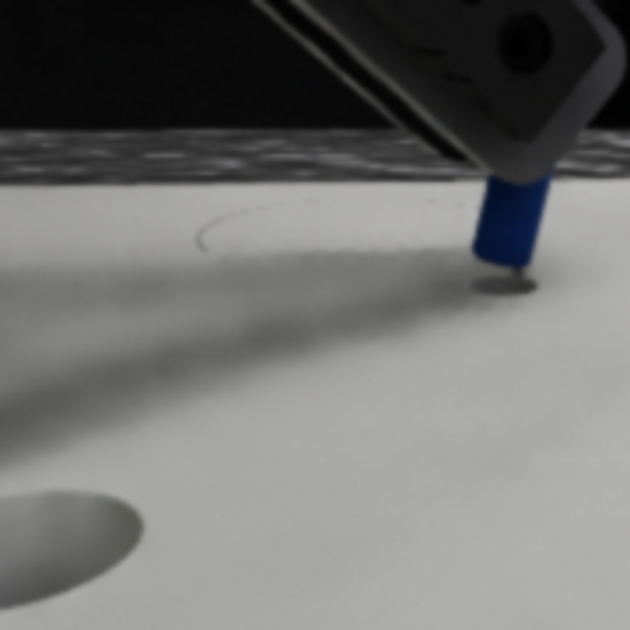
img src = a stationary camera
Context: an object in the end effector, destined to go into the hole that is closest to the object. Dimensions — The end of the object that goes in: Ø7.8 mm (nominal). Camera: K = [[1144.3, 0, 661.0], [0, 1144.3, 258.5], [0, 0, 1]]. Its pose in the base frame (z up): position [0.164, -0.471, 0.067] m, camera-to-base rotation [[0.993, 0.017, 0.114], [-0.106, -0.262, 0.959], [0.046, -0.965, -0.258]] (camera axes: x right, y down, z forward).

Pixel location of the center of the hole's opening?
(501, 284)
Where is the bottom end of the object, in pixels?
(500, 259)
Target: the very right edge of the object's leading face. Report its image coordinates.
(530, 266)
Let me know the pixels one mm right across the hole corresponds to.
8.0
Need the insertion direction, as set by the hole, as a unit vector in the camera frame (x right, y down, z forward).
[-0.05, 0.97, 0.26]
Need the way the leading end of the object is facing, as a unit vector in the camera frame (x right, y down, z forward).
[-0.26, 0.95, 0.19]
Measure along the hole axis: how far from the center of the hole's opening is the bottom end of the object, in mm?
2.3 mm
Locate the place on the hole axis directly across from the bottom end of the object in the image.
(501, 266)
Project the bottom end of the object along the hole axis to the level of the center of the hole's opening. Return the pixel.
(500, 276)
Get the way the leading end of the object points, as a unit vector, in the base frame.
[-0.22, -0.03, -0.98]
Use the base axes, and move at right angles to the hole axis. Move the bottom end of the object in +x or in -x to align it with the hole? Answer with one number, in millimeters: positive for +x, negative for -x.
0.3
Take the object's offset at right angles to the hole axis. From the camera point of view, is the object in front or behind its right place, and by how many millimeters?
Behind, 3.5 mm
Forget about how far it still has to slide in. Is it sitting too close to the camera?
No
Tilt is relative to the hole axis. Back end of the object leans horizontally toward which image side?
Right
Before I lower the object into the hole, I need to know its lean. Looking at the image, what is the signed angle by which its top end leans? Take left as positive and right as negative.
-13°
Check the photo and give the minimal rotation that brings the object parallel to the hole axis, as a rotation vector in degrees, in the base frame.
[2, -13, 0]
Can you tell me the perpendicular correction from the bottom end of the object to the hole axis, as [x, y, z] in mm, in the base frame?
[0.3, -3.5, 0.0]
